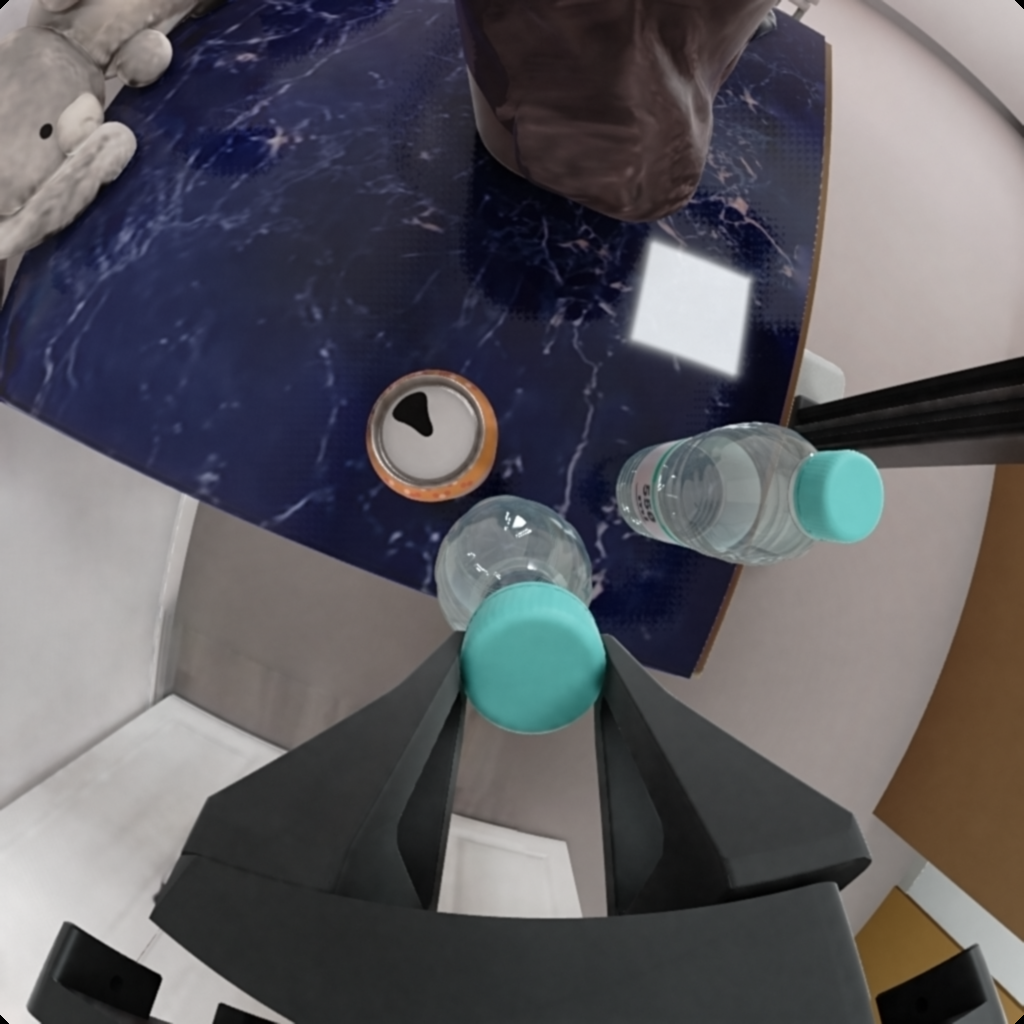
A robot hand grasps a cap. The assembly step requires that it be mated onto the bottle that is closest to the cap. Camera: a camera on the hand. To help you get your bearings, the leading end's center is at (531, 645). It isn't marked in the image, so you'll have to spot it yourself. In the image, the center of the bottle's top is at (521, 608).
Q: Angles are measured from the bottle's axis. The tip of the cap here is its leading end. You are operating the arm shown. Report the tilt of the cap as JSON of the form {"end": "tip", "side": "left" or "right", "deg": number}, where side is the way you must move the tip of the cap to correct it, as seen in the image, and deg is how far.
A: {"end": "tip", "side": "left", "deg": 4}
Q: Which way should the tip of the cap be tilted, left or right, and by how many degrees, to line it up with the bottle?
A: Left, 4 degrees
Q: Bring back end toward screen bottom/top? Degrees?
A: Toward screen top, 4°
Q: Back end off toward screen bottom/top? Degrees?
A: Toward screen bottom, 4°
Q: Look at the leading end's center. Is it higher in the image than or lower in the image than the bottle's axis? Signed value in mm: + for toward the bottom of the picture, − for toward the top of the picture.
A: 0.0
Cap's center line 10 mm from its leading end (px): (532, 663)
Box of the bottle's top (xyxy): [468, 557, 573, 658]
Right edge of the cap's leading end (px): (598, 645)
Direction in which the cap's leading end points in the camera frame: [0.02, -0.12, 0.99]
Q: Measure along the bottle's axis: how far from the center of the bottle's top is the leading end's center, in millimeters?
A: Can't tell exactly when looking along the axis: probably 30 to 46 mm. A look from the side would help.
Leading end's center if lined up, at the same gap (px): (530, 645)
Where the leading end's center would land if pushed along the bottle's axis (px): (521, 609)
